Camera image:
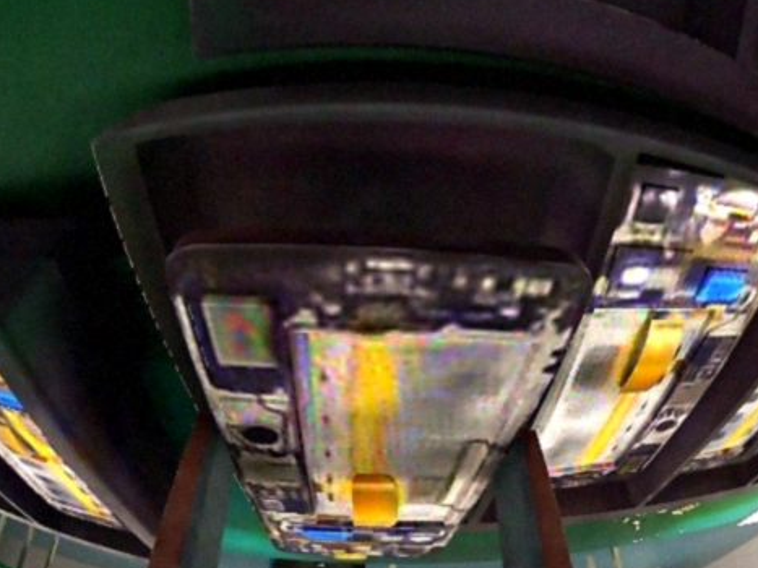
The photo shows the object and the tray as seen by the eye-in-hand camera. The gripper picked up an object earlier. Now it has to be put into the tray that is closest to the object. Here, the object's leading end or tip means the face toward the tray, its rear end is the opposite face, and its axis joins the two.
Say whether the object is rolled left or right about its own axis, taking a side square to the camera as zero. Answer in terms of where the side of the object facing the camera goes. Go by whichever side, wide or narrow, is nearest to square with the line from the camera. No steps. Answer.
right

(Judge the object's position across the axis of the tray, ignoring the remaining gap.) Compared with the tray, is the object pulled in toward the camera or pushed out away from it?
Pushed out

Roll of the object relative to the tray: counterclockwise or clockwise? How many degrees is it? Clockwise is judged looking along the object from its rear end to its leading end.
clockwise, 3°

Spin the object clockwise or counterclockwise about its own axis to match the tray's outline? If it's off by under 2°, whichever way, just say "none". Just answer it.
counterclockwise
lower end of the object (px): (365, 467)
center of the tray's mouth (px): (373, 423)
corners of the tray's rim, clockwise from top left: (132, 142), (620, 145), (468, 523), (279, 518)
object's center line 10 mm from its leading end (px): (364, 498)
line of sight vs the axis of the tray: 56°
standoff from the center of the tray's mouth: 11 mm
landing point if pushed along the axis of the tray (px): (366, 437)
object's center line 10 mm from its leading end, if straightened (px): (363, 497)
